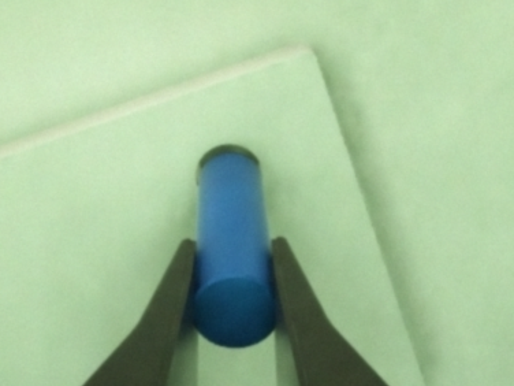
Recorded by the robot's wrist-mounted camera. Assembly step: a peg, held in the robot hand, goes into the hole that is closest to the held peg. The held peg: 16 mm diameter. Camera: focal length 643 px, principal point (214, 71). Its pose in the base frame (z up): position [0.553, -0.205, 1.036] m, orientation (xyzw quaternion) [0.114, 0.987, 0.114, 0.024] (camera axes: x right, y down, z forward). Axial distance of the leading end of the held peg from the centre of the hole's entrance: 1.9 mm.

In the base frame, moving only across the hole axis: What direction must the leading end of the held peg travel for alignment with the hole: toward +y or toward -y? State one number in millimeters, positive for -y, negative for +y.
0.4

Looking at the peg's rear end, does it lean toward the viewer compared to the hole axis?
No

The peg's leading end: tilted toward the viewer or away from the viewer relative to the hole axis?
Toward

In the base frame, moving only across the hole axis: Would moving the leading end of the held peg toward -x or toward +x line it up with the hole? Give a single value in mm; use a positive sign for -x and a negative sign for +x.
-0.3

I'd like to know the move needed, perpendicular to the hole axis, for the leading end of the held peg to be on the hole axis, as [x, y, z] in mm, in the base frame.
[0.3, -0.4, 0.0]

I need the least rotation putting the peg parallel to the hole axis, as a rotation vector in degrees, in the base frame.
[5, 0, 0]
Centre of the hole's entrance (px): (229, 176)
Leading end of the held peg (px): (230, 180)
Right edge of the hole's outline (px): (262, 176)
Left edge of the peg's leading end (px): (198, 180)
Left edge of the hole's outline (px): (195, 176)
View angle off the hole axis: 22.5°
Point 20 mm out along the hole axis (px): (229, 210)
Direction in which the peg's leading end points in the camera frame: [0.01, -0.31, 0.95]
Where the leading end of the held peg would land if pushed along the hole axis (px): (230, 177)
